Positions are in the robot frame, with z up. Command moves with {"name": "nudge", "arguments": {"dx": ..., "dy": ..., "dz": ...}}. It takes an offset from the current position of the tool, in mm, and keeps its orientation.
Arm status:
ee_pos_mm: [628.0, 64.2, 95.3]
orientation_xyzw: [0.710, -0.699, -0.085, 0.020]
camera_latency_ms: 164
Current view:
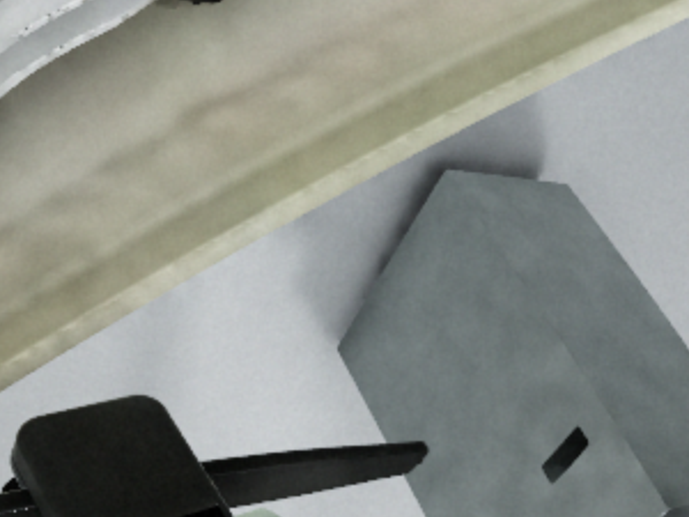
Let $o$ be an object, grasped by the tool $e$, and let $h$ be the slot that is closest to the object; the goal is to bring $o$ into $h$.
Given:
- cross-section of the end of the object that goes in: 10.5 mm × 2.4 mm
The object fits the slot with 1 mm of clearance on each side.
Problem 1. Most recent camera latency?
164 ms
